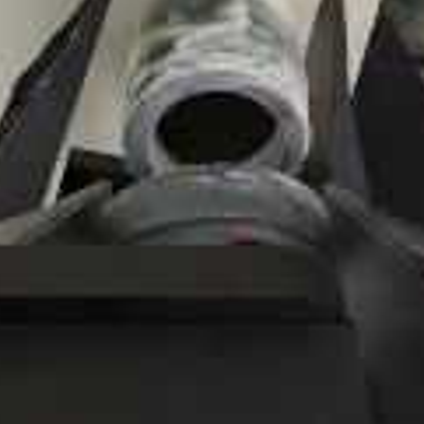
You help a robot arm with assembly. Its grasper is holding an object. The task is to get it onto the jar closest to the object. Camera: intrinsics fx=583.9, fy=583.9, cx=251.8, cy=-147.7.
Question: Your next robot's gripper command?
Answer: Swing the object's back end 14° toward the viewer, pivoting on its leading end. Shift the object 8.9 mm toward the viewer. Then push it straight on.
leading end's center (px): (213, 231)
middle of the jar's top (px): (216, 147)
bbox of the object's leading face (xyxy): [92, 161, 329, 289]
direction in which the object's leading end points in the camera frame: [-0.06, -0.51, 0.86]
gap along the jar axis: 15.0 mm
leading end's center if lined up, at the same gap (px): (216, 200)
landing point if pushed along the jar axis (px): (213, 177)
